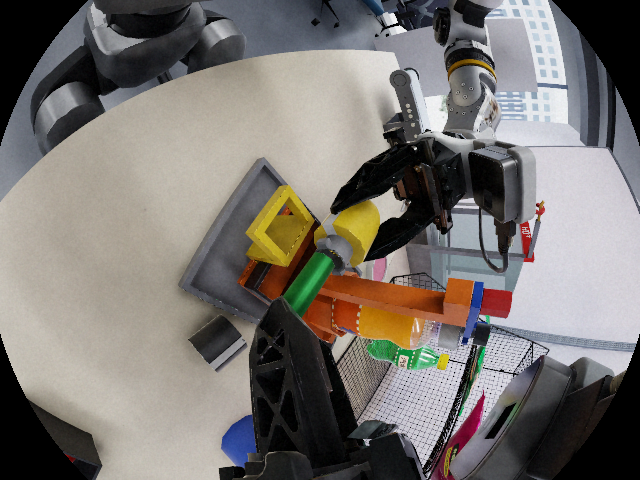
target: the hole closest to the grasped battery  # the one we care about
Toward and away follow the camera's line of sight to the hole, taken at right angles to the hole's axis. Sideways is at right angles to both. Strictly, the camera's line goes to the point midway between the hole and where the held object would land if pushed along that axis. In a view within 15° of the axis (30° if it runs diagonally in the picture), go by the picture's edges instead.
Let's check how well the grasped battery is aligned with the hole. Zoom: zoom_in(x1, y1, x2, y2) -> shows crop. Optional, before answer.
zoom_in(270, 200, 370, 300)
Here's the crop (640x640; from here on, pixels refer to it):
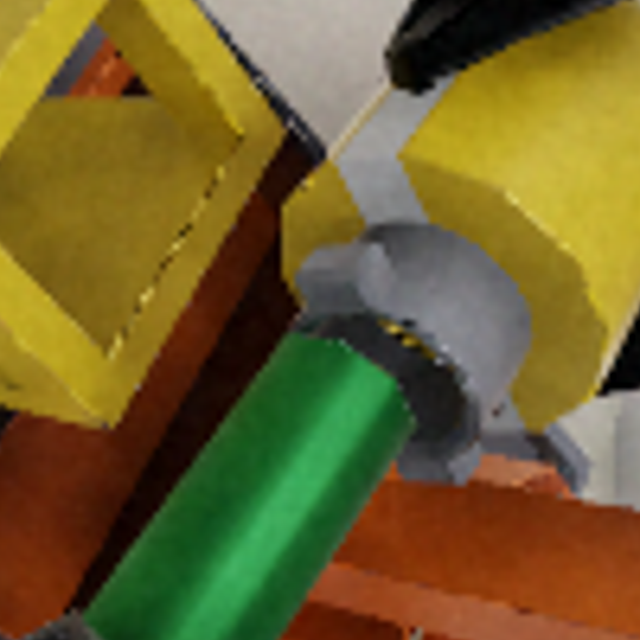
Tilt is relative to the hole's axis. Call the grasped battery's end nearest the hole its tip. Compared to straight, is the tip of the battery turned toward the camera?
Yes
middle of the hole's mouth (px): (380, 387)
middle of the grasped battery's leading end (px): (347, 385)
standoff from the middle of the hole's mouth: 2 mm
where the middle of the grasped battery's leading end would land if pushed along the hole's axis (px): (356, 371)
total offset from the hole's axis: 3 mm
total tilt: 8°
